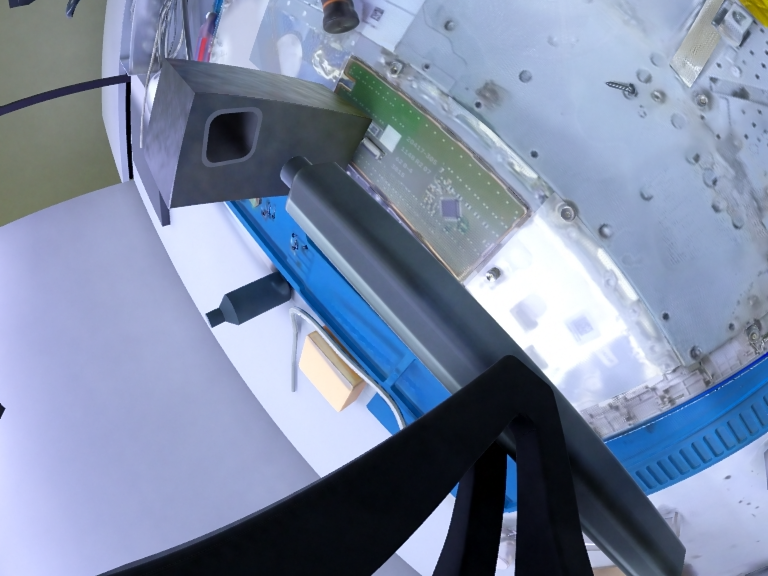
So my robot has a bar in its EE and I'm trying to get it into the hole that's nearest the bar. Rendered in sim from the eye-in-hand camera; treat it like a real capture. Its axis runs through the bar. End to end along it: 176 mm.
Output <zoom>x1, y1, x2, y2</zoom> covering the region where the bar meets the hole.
<zoom>110, 50, 460, 400</zoom>
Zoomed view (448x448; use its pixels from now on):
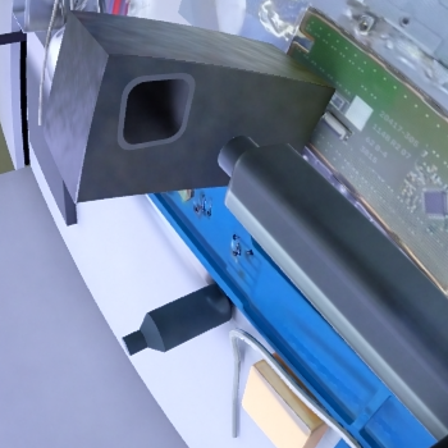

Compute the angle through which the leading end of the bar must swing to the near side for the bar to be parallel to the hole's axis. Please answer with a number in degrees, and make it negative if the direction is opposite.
-2

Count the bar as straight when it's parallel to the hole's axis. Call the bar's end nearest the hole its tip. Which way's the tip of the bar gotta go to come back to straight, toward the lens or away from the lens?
Away

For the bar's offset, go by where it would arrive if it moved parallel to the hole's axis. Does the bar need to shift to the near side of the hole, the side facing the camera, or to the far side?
near

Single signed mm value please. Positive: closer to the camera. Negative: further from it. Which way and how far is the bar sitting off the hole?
-4.8

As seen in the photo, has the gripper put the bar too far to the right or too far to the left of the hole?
It has put it too far to the right.

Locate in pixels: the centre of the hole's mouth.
(156, 111)

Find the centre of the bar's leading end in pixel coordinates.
(234, 151)

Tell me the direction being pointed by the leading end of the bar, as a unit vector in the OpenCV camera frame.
[-0.66, -0.71, 0.24]

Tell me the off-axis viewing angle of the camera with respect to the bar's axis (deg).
51°

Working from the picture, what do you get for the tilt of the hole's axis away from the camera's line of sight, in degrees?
38°

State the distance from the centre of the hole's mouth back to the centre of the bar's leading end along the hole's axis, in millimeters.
26.3 mm

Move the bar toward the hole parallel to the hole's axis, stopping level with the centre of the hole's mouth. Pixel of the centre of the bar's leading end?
(185, 102)

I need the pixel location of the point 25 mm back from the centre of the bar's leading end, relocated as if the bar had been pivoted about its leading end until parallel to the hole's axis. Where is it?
(297, 216)
